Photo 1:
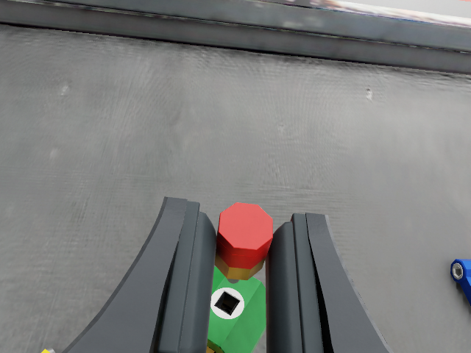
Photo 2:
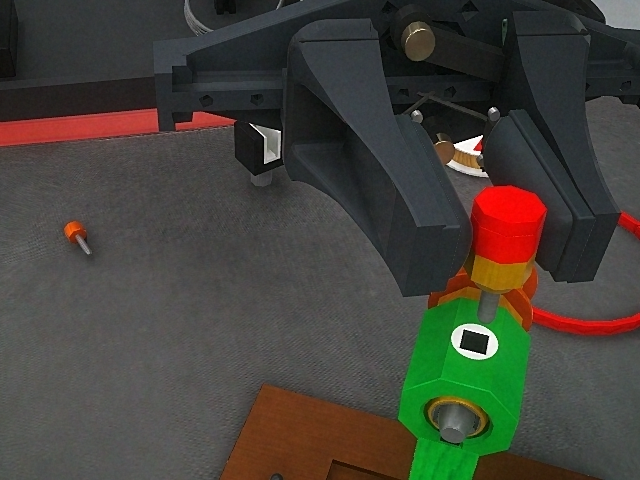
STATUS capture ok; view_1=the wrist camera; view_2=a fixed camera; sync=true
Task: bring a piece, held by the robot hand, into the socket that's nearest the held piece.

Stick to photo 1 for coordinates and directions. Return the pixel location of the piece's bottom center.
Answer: [232, 279]

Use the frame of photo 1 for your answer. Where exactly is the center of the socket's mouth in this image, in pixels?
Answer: [227, 302]

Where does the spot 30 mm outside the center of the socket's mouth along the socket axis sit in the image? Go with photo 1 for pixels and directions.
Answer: [238, 256]

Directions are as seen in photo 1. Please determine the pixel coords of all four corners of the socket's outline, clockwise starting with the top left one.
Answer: [224, 291], [239, 300], [230, 314], [215, 305]

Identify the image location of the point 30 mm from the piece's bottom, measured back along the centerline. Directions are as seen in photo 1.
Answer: [243, 237]

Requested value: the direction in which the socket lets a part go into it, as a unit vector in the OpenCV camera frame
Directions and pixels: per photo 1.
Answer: [-0.14, 0.72, 0.68]

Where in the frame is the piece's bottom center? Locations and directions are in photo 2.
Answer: [484, 320]

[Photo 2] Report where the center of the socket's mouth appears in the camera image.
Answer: [474, 341]

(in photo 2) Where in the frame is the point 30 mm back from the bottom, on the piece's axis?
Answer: [505, 227]

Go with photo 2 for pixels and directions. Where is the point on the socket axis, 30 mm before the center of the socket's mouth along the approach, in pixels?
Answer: [496, 264]

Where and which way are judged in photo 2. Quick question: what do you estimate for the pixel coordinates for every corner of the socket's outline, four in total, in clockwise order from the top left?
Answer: [464, 329], [488, 335], [484, 353], [460, 346]

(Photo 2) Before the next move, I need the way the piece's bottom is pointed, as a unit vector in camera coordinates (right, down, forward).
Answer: [-0.05, 0.82, 0.58]

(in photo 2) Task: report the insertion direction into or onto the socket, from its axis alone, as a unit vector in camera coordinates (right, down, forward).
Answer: [-0.05, 0.74, 0.67]

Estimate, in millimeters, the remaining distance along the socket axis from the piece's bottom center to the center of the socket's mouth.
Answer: 11.9 mm

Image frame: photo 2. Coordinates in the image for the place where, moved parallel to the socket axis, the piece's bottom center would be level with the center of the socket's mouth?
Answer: [476, 349]

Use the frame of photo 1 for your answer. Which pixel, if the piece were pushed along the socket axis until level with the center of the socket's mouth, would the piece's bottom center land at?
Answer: [228, 296]

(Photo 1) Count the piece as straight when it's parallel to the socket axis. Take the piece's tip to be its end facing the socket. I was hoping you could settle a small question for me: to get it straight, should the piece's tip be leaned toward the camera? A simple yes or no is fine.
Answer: Yes

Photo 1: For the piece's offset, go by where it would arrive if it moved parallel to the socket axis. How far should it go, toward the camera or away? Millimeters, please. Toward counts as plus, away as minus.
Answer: +2.9 mm

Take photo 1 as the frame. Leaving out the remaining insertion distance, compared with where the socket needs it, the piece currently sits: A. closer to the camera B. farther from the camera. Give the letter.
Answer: B

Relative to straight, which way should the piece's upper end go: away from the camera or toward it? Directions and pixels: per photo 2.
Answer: Its upper end should go toward the camera.

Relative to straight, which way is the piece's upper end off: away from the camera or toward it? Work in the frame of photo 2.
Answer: Its upper end is off away from the camera.
